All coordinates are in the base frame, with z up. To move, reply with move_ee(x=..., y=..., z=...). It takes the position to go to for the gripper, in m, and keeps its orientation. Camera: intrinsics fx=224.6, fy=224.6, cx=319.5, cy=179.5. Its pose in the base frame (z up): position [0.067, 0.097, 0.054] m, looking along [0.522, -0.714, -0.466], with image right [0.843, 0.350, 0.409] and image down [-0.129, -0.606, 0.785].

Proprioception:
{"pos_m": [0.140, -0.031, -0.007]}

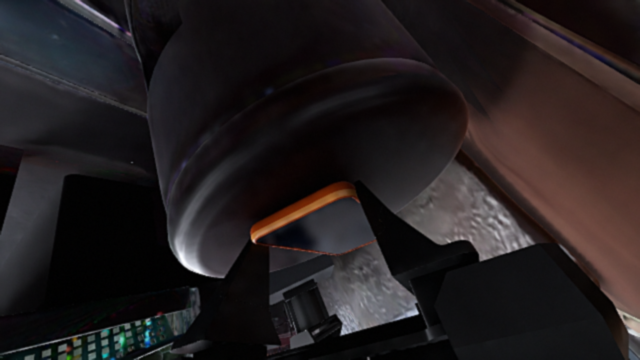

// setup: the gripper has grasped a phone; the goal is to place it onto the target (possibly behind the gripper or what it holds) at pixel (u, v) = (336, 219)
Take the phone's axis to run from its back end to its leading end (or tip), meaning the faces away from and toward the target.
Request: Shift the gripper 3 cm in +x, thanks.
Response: move_ee(x=0.170, y=-0.031, z=-0.007)
